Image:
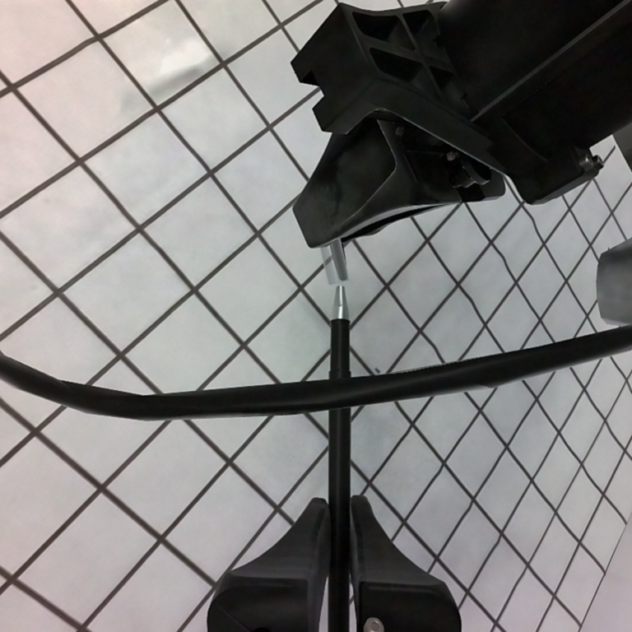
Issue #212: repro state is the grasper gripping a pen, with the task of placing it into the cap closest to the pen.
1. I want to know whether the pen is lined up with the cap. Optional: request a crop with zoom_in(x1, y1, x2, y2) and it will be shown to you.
zoom_in(300, 250, 400, 350)
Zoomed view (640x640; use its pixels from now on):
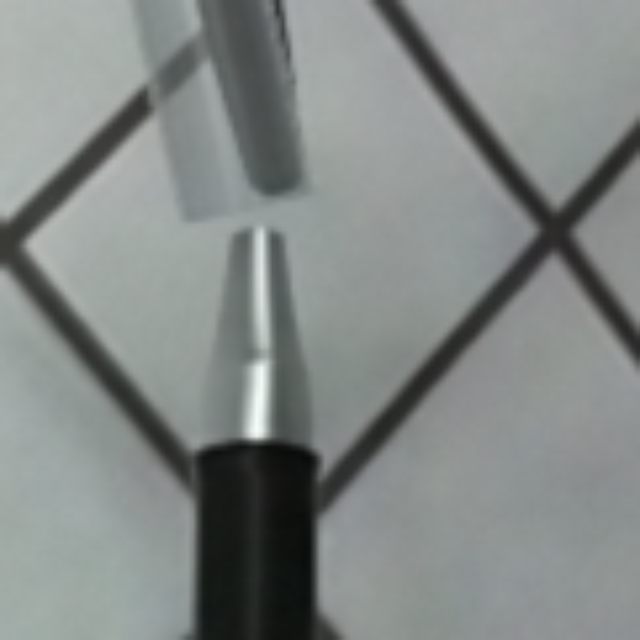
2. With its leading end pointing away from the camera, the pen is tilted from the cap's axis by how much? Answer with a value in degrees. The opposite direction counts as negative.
+20
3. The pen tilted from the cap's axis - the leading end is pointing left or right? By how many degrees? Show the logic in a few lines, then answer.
Leading end at (257, 233)
20 mm back along its center line: (256, 524)
If it were straight, that would be at (324, 523)
The difference has a component of 66.2 px left
At about 15.12 px/mm, that's 66.2 / 15.12 = 4.4 mm
Its tail end leans asin(4.4 / 20) = 13° that way, so its leading end points right
=> 13° right
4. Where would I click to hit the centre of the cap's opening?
(248, 209)
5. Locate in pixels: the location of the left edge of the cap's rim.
(184, 224)
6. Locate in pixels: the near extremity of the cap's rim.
(248, 210)
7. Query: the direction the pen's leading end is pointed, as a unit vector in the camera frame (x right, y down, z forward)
[0.02, -0.97, 0.25]
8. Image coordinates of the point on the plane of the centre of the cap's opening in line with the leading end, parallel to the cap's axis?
(252, 209)
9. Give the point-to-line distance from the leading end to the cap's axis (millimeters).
8.2
